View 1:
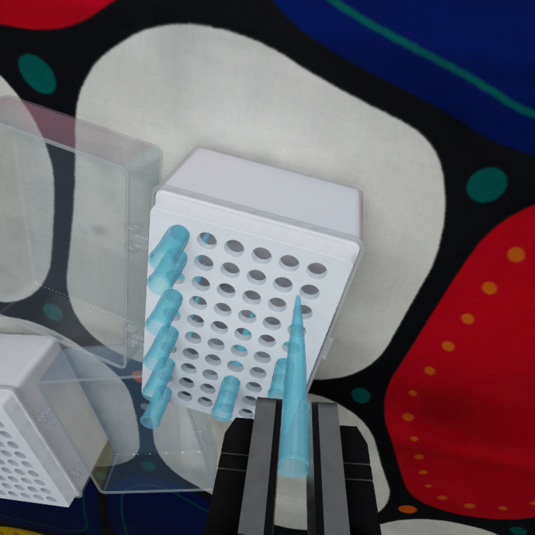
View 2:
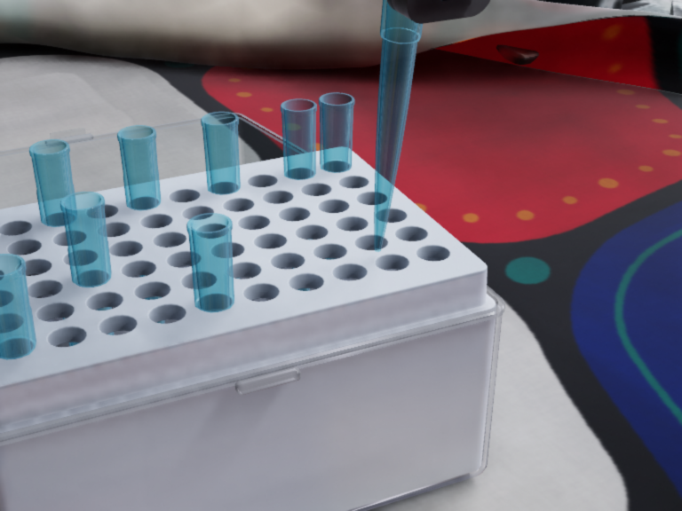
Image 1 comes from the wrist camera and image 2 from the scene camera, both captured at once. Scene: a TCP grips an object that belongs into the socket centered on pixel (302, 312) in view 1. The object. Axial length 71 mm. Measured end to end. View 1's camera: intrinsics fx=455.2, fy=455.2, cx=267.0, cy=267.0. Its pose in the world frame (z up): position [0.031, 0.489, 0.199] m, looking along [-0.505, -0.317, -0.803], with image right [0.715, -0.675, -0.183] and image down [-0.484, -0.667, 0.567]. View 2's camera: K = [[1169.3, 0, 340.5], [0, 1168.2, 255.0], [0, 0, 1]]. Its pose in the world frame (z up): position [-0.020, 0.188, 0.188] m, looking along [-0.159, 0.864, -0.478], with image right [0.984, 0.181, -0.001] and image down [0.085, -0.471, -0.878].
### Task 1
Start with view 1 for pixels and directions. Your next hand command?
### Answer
Swing the object's rear end 6 degrees left, pivoting on its leading end. Shift the object 3.0 mm right and 9.2 mm farther from the camera. Then guide it straight in.
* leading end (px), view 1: (298, 296)
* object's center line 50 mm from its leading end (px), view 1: (295, 401)
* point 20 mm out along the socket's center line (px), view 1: (296, 348)
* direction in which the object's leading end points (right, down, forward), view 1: [0.07, -0.57, 0.82]
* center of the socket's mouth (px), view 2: (349, 271)
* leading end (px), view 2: (377, 250)
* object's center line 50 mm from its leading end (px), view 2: (399, 44)
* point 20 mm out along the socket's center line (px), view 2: (349, 190)
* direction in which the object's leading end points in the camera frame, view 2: [-0.07, 0.83, 0.55]
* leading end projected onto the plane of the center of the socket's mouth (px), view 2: (377, 256)
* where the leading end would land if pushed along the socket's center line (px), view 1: (298, 293)
